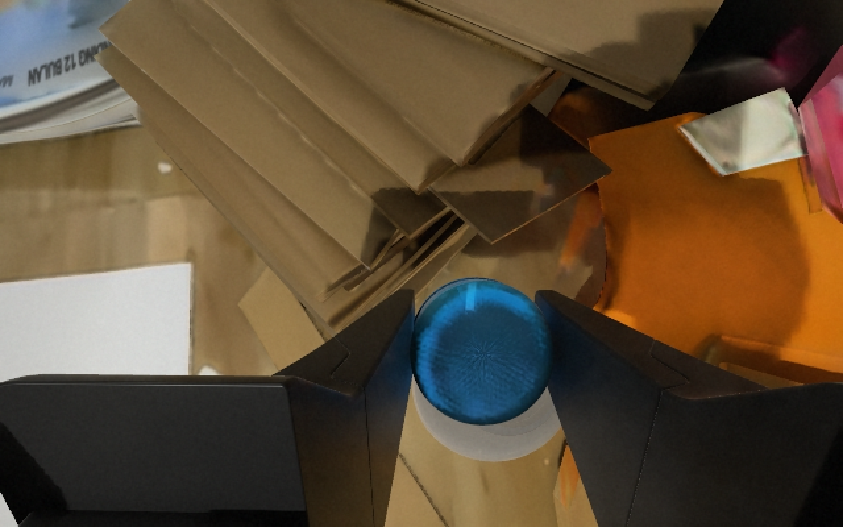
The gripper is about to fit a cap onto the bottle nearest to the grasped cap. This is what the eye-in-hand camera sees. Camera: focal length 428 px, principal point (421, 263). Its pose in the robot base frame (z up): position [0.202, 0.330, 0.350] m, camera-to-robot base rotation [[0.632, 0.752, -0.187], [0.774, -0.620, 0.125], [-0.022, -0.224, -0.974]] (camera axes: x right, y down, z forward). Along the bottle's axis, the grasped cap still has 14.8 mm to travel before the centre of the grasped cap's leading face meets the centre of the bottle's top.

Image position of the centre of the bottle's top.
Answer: (511, 378)
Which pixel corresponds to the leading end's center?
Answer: (474, 341)
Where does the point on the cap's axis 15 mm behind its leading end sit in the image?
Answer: (483, 353)
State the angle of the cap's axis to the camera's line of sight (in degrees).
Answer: 12 degrees
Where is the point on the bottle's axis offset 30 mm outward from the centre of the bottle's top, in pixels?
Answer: (537, 383)
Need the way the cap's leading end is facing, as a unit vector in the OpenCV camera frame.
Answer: [0.01, 0.02, 1.00]
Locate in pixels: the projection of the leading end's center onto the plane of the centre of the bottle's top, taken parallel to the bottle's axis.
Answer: (469, 344)
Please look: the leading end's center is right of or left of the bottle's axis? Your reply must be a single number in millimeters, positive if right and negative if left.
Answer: -11.2
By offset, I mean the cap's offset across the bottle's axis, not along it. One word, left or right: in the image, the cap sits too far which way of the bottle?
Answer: left
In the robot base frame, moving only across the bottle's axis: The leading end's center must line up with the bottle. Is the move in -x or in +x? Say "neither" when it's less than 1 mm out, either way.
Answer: +x
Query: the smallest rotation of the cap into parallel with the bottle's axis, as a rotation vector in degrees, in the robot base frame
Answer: [-7, -10, 0]
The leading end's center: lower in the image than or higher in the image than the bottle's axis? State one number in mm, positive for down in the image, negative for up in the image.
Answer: -9.3
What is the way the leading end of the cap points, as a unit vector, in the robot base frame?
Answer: [-0.17, 0.12, -0.98]
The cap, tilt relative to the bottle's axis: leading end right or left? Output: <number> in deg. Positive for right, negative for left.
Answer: -1
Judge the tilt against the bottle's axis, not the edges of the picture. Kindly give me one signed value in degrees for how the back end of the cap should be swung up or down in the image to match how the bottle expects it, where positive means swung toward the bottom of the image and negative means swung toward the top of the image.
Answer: -12°
